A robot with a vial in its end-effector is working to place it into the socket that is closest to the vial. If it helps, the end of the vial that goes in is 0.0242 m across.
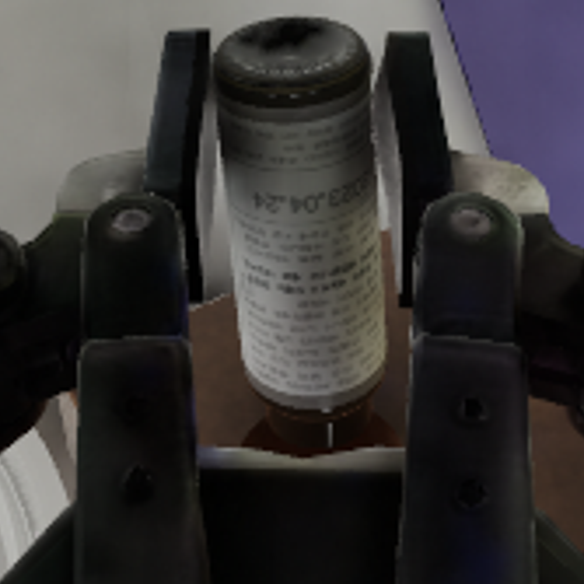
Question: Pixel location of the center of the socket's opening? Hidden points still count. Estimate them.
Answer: x=320, y=459
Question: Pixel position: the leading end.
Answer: x=319, y=409
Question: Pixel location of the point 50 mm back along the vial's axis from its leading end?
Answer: x=298, y=160
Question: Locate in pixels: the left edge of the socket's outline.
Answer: x=236, y=466
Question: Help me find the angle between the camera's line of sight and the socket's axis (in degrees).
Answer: 45°
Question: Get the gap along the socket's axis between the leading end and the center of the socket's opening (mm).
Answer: 3.8 mm
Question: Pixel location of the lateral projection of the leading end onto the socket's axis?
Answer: x=318, y=442
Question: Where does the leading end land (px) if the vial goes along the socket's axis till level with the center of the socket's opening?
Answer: x=320, y=426
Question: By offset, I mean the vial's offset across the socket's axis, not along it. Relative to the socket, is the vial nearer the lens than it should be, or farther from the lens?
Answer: Farther
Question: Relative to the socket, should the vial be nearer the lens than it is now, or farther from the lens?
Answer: Nearer
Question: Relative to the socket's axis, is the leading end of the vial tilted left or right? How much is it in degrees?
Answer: 0°
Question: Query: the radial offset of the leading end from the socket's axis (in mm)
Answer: 7.6 mm
